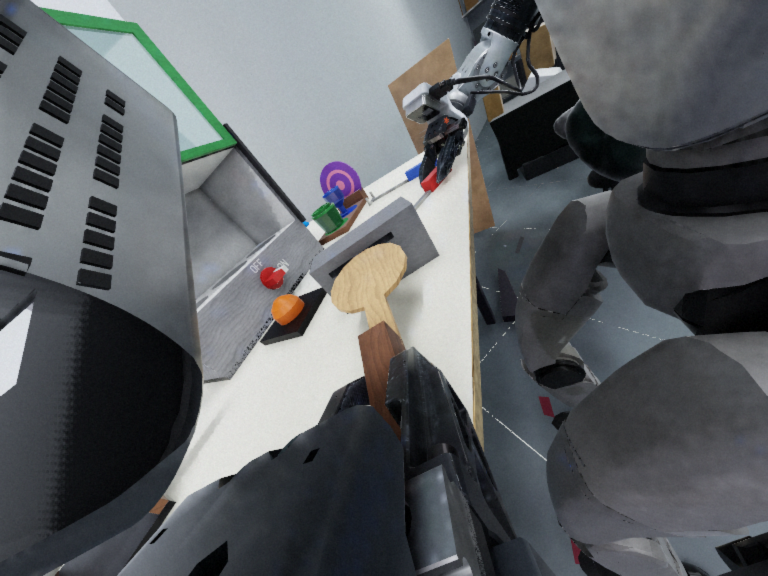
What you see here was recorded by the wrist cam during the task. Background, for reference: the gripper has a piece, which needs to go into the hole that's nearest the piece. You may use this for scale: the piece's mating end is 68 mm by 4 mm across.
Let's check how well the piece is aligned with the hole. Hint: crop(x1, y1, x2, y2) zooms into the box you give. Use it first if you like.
crop(260, 170, 460, 370)
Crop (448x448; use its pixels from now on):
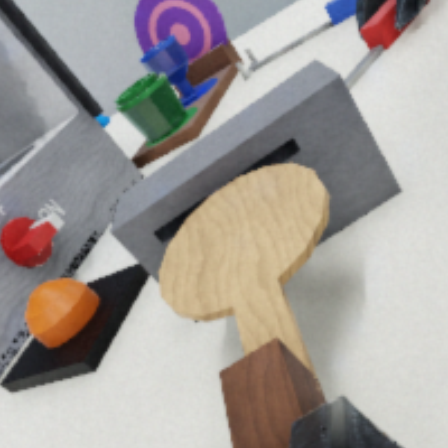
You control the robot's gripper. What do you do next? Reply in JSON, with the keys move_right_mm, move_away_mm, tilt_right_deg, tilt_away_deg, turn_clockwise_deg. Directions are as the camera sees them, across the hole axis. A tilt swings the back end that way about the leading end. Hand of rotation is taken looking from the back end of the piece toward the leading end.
{"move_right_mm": -0.1, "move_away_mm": 2.5, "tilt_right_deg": -2, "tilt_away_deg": -7, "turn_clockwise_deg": 1}
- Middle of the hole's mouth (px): [225, 192]
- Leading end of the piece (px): [225, 190]
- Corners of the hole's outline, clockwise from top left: [152, 232], [293, 137], [301, 150], [162, 243]
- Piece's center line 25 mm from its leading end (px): [235, 222]
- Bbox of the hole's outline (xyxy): [152, 137, 301, 243]
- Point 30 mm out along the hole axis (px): [232, 222]
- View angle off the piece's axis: 29°
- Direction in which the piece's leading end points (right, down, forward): [-0.22, -0.58, 0.78]
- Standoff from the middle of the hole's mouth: 4.7 mm
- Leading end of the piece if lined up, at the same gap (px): [226, 196]
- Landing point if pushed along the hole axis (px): [224, 186]
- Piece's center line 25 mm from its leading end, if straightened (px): [231, 215]
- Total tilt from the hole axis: 8°
